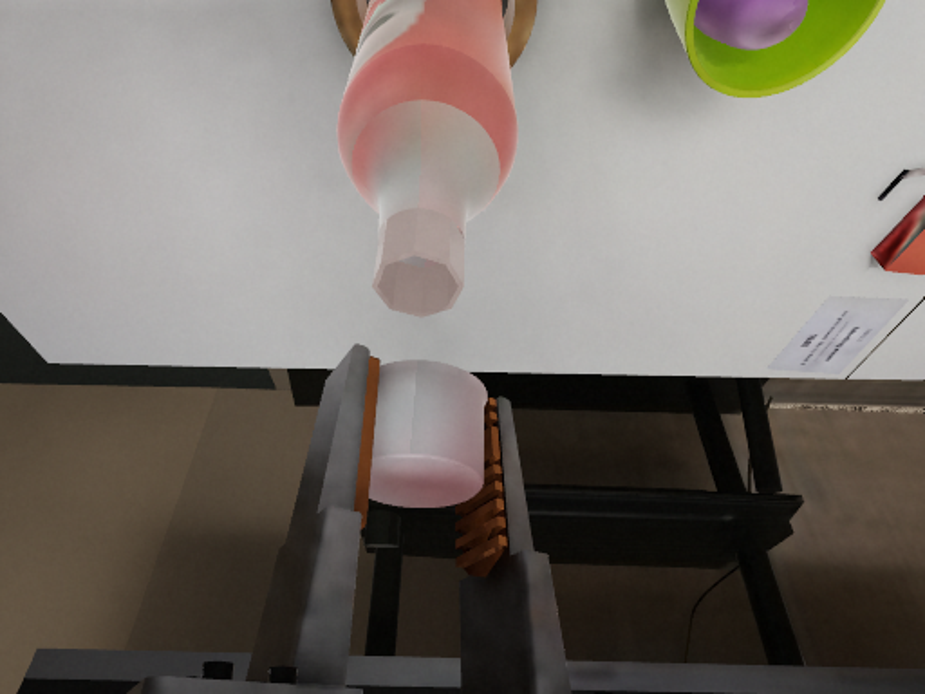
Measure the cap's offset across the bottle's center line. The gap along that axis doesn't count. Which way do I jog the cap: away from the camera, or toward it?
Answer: toward
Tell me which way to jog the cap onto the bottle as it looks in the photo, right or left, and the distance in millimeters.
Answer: Left, 3.1 millimeters
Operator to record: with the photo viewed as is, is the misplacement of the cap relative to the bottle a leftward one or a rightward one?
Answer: Rightward
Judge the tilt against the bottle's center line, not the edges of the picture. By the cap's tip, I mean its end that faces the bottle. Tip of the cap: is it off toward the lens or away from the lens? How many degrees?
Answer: Toward the lens, 4°
